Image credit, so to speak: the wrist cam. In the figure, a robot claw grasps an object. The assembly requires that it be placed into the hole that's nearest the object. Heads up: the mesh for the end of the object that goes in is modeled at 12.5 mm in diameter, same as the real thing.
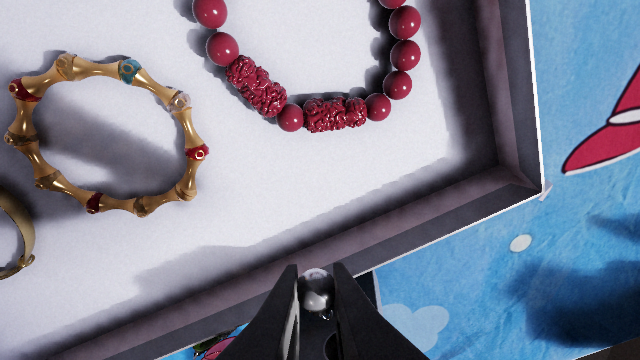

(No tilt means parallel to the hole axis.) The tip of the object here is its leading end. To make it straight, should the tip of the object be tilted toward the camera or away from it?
The tip should be tilted 4.1° toward the camera.

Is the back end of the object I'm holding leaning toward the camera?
Yes.
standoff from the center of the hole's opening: 28.8 mm
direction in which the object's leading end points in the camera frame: [0.26, 0.82, 0.51]
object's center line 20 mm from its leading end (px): [312, 282]

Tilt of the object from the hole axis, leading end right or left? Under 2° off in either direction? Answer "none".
none
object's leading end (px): [328, 319]
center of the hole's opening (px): [341, 346]
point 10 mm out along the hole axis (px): [334, 331]

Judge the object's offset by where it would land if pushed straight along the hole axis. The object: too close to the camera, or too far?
Too close

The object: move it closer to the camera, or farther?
Farther
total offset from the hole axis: 9.7 mm
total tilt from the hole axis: 4.2°
